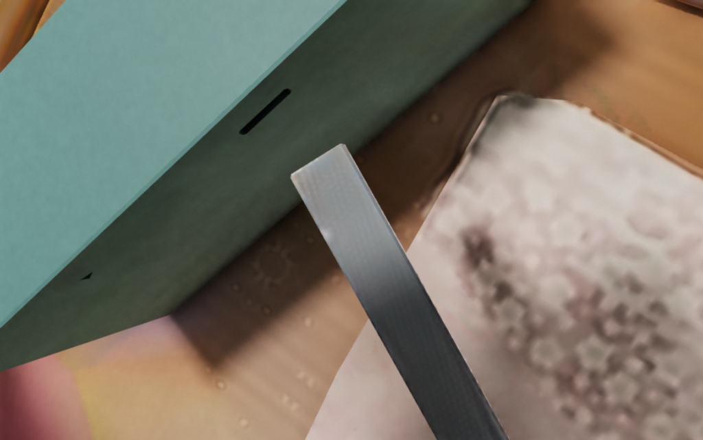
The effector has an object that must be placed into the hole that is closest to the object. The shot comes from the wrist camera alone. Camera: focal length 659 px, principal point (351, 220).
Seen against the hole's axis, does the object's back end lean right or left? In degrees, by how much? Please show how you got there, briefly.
Leading end at (316, 158)
30 mm back along its center line: (415, 335)
If it were straight, that would be at (441, 322)
The difference has a component of 28.9 px left
At about 6.91 px/mm, that's 28.9 / 6.91 = 4.2 mm
Its back end leans asin(4.2 / 30) = 8° that way, so its leading end points right
Answer: Left, 8 degrees

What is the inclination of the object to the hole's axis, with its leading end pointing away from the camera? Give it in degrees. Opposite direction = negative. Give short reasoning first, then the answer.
If it were straight, the object would be seen about 76° from end-on
It's seen about 84° from end-on
Its back end leans 84 - 76 = 8° away from the camera, so its leading end points towards the camera
Answer: -8

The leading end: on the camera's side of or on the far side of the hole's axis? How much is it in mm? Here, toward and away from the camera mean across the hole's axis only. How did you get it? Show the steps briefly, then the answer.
Leading end at (316, 158), hole at (264, 112)
Gap along the axis ≈ 11.7 mm
Pushed straight in, it lands at (269, 98)
Its miss has a component of 7.8 px towards the camera
Scale that way ≈ 2.32 px/mm
Offset = 7.8 / 2.32 = 3.4 mm
Answer: Camera's side, 3.4 mm

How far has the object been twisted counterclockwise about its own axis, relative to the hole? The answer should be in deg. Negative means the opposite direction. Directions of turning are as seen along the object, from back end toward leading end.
-1

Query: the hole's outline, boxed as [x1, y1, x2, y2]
[238, 88, 291, 135]

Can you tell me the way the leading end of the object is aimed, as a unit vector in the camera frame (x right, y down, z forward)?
[-0.49, -0.87, 0.00]

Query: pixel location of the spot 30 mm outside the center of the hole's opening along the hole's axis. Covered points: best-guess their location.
(382, 265)

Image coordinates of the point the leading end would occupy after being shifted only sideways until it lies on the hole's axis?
(309, 170)
